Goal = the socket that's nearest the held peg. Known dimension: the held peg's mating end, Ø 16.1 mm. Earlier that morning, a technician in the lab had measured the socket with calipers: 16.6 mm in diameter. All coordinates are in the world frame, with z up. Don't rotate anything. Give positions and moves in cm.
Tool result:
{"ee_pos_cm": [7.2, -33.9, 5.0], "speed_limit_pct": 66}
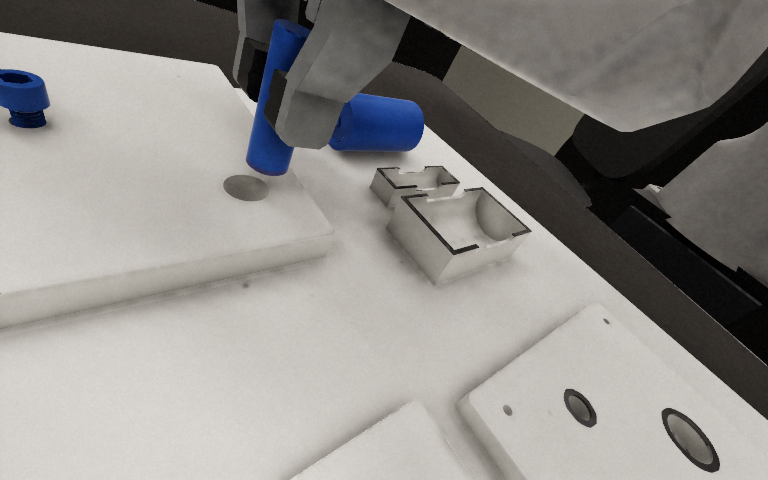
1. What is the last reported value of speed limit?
66%

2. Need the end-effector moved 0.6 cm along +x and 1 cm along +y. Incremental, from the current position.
[0.6, 1.0, 0.0]
